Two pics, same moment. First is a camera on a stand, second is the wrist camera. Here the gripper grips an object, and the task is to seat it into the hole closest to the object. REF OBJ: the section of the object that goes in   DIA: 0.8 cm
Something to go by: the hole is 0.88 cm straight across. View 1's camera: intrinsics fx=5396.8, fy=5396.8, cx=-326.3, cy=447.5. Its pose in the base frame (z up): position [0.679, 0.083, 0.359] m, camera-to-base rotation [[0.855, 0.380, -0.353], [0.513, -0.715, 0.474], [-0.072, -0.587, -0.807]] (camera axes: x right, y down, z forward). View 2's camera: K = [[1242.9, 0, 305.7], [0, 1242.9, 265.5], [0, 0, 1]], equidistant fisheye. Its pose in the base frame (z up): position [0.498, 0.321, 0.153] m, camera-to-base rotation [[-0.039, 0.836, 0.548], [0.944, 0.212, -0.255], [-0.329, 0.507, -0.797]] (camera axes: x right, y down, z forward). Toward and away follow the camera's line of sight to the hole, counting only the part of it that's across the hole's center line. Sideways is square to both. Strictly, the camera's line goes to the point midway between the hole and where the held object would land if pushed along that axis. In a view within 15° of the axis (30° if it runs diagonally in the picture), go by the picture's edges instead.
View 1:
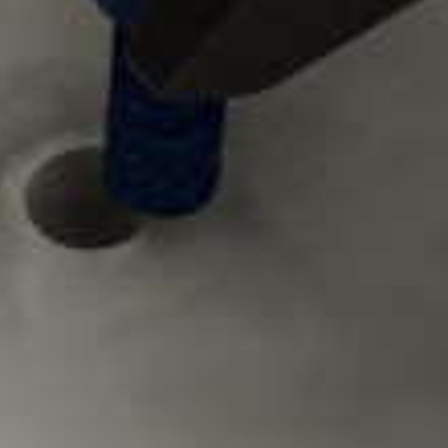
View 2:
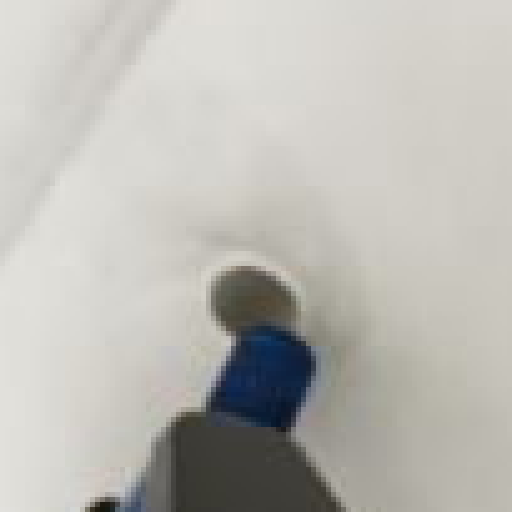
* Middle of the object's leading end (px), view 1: (160, 178)
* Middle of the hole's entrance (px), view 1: (90, 197)
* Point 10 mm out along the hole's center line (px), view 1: (88, 105)
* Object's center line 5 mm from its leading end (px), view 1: (164, 129)
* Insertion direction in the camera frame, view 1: [0.07, 0.59, 0.81]
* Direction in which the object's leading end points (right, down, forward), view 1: [0.01, 0.63, 0.77]
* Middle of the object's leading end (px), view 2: (274, 358)
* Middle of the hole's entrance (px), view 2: (253, 308)
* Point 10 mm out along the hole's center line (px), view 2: (212, 370)
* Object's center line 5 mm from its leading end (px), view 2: (259, 391)
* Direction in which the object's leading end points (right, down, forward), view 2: [0.25, -0.54, 0.80]
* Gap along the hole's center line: 1.4 mm
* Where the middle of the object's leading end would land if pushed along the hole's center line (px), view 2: (279, 350)
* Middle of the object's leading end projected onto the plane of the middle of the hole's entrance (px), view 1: (160, 191)
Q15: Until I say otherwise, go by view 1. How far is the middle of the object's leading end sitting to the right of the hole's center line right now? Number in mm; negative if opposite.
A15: 4.8
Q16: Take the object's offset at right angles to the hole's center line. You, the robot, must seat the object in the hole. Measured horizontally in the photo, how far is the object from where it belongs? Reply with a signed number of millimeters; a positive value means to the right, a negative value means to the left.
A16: +4.8 mm
